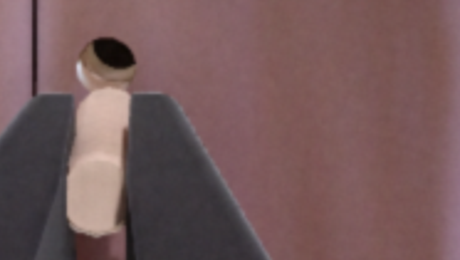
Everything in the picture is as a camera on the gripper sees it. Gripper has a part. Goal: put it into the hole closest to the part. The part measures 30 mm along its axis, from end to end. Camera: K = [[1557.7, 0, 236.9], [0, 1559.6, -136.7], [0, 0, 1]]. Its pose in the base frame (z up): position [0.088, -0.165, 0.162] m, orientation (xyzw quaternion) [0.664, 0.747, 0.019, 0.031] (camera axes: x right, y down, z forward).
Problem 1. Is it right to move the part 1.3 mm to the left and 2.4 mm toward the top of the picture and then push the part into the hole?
No. Tilt the part's rear end 4° to the left and 4° toward the bottom of the picture, pivoting on its leading end. Then make that move, and guide it straight in.
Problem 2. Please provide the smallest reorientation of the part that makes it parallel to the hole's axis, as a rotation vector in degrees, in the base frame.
[4, 4, 0]
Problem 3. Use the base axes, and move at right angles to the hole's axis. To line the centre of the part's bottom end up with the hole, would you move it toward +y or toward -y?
-y
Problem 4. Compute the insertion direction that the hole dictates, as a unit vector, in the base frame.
[0.00, 0.00, -1.00]
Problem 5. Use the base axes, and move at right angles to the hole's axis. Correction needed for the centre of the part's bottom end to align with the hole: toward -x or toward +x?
-x
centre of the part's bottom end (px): (109, 119)
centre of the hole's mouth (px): (106, 67)
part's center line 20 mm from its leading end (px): (101, 165)
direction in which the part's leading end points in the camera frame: [-0.06, 0.00, 1.00]
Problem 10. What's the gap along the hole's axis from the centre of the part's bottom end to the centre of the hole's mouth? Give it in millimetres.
Unclear when looking along the axis: probably 5 to 20 mm. A look from the side would settle it.
